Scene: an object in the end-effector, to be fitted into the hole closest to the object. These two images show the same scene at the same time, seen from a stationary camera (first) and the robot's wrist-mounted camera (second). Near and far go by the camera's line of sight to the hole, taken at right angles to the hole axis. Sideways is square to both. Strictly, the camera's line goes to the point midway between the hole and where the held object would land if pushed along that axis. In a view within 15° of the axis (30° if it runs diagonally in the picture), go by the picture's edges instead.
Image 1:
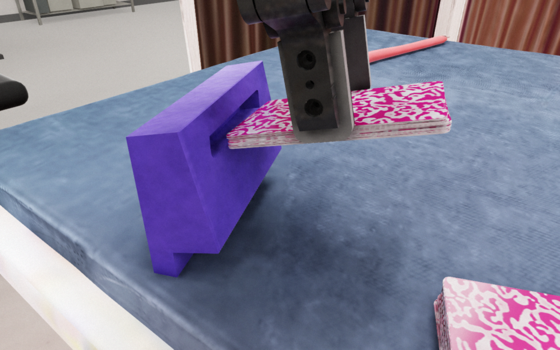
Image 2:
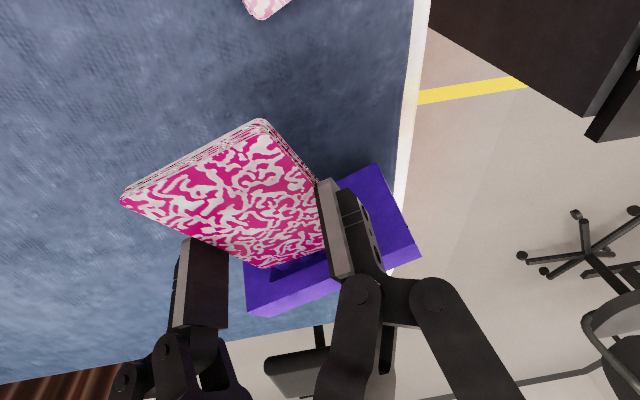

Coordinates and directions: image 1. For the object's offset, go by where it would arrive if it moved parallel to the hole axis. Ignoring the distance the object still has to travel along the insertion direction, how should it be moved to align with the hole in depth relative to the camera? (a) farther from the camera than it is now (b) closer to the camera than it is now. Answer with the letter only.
b

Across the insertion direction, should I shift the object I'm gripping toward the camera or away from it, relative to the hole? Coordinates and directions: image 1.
I should shift it toward the camera.

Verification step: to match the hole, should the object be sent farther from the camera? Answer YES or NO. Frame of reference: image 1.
NO

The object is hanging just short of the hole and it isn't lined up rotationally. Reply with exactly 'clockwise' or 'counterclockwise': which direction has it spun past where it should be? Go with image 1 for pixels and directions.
clockwise

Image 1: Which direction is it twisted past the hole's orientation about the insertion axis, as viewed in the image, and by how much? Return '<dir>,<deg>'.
clockwise,4

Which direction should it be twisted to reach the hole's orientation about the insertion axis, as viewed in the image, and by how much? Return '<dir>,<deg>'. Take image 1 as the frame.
counterclockwise,4

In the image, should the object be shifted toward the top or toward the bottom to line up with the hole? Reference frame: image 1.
Toward the top

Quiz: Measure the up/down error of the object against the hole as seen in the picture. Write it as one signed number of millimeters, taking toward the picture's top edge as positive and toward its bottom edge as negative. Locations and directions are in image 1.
-1.5 mm

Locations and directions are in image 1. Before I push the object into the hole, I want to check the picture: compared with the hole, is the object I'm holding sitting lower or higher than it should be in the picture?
lower
